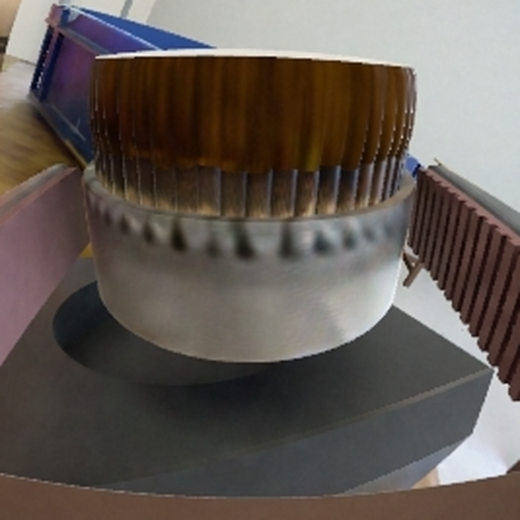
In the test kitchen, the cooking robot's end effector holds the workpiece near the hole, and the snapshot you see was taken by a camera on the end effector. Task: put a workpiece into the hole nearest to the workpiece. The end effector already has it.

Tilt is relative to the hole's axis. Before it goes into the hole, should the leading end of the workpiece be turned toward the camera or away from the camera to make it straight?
toward
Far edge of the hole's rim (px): (190, 264)
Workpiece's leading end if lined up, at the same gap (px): (183, 249)
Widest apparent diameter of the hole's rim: 265 px
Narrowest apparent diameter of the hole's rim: 120 px
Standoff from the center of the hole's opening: 19.7 mm
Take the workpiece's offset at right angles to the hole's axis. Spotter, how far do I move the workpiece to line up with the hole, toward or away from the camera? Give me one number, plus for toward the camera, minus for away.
-13.3 mm
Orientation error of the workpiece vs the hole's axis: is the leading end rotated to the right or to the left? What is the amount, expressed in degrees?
1° right
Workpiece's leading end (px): (246, 264)
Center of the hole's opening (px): (184, 308)
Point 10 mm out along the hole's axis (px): (183, 279)
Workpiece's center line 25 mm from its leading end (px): (249, 177)
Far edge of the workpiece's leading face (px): (239, 209)
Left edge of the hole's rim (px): (59, 307)
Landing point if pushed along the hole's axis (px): (244, 327)
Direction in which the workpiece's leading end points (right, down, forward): [-0.03, 0.86, 0.51]
